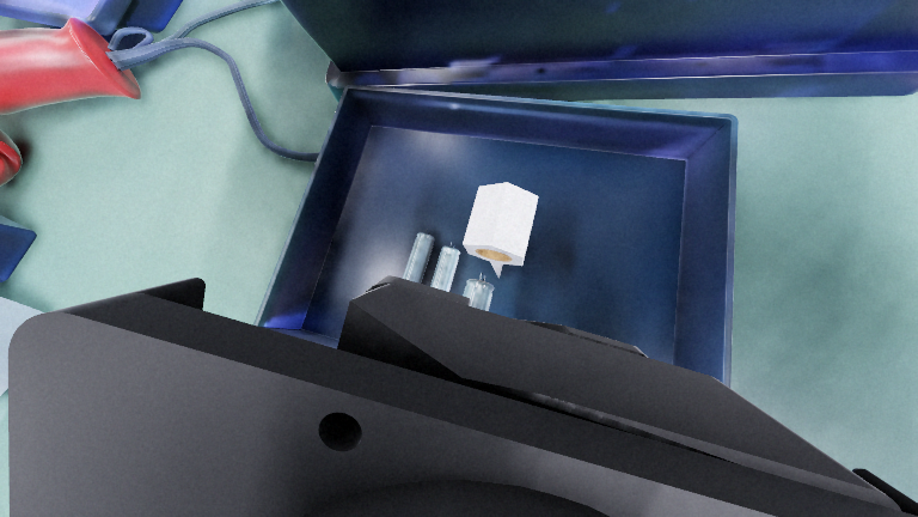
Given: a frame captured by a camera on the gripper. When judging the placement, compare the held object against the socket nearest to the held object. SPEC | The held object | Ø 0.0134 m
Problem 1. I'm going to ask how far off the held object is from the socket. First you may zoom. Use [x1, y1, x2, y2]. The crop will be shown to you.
[430, 220, 550, 340]
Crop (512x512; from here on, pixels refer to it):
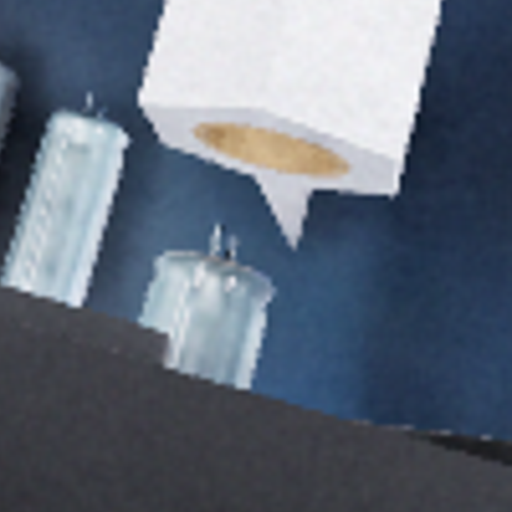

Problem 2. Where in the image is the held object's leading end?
x=227, y=230

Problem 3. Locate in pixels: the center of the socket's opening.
x=270, y=150

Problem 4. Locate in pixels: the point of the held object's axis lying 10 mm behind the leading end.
x=204, y=315

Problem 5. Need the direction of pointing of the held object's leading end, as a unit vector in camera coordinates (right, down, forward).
[0.27, -0.95, 0.18]

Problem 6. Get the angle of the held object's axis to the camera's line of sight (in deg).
81°

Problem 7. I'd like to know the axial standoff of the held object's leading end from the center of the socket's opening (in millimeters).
9.4 mm

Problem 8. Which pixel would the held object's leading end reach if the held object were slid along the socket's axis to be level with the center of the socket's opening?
x=247, y=152

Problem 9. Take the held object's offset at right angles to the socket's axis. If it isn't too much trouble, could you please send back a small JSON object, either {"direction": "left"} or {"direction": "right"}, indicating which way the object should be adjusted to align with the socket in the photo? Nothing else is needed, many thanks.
{"direction": "right"}

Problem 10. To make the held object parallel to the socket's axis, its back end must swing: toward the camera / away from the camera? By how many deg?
toward, 1°

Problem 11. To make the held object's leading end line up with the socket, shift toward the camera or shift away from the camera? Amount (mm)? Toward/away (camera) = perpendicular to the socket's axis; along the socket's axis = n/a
Hard to tell from this view: probably between 7.0 mm toward and 3.0 mm away. A closer look or another angle would help.
